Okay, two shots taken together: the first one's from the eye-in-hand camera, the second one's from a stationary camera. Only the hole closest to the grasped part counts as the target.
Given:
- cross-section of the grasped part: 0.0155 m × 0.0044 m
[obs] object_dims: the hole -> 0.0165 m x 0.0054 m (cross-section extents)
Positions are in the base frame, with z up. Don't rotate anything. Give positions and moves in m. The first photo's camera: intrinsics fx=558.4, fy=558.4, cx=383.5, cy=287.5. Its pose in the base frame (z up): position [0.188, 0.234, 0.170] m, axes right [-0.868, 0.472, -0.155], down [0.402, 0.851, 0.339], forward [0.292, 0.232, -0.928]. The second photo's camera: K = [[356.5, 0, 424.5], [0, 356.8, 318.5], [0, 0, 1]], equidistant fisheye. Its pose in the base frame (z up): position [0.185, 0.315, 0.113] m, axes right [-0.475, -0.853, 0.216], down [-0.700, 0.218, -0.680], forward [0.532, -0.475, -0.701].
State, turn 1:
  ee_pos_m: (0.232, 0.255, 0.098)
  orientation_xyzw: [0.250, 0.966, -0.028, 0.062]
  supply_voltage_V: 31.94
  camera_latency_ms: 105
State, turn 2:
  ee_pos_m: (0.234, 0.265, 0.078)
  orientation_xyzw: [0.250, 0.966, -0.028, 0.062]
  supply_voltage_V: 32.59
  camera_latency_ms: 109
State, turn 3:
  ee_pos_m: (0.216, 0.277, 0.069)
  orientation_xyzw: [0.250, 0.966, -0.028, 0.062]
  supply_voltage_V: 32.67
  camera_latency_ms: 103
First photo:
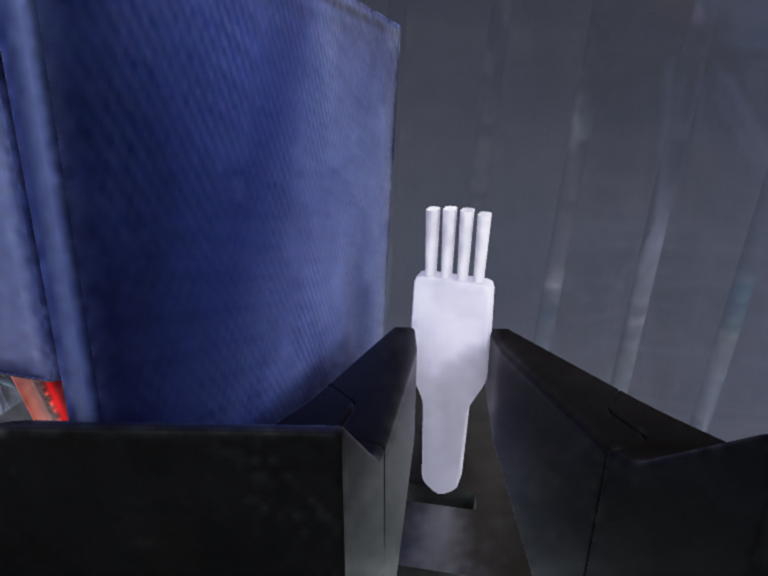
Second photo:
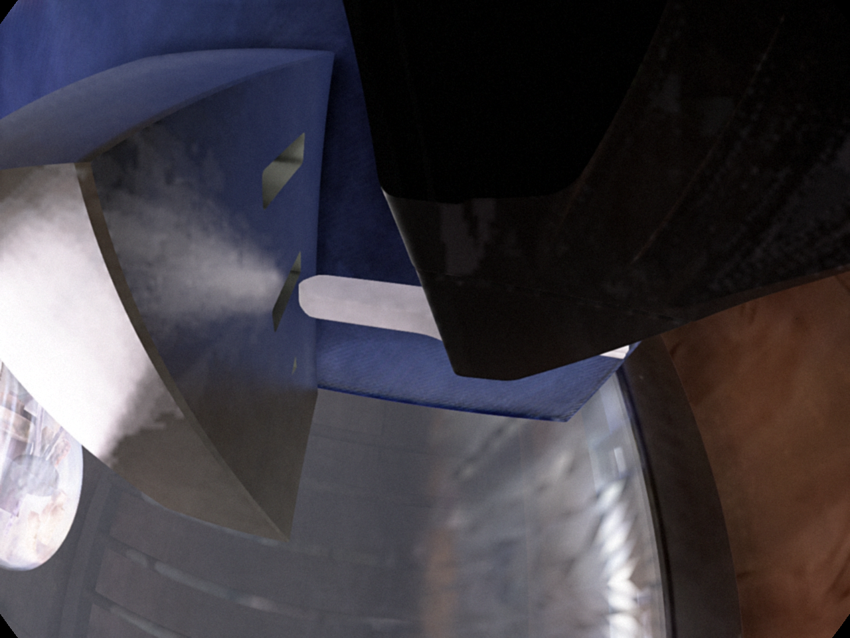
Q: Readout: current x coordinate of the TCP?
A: 0.216 m

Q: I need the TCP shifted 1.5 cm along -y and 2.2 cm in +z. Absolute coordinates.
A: (0.216, 0.262, 0.091)

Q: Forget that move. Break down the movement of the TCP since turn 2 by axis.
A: (-0.018, 0.012, -0.009)

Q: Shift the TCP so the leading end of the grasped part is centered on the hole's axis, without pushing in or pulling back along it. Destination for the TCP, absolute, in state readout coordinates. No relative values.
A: (0.216, 0.277, 0.069)
